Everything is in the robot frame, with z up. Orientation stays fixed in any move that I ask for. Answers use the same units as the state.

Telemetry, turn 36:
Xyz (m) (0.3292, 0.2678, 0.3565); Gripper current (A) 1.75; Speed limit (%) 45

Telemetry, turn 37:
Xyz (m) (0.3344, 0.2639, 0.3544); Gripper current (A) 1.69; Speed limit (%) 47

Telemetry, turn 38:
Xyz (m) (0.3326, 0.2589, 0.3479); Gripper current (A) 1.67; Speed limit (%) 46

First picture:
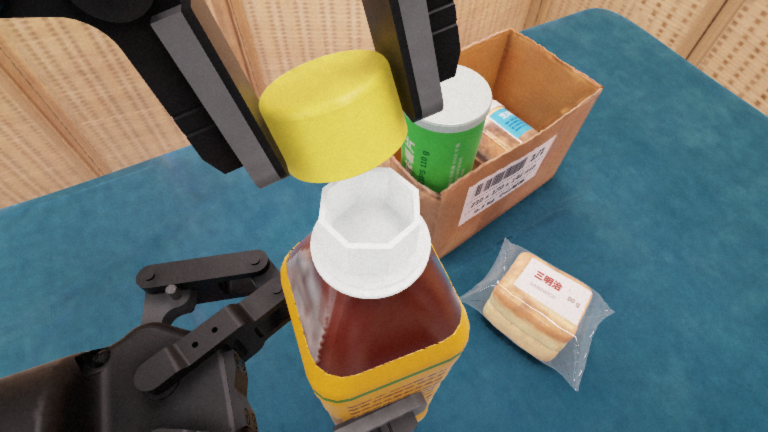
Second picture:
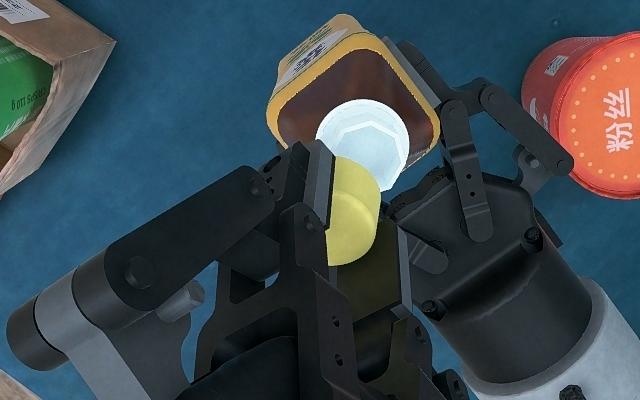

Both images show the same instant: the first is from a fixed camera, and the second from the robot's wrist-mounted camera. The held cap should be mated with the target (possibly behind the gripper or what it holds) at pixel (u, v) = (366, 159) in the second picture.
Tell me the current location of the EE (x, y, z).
(0.3326, 0.2589, 0.3479)
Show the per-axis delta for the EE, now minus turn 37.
(-0.0018, -0.0050, -0.0065)
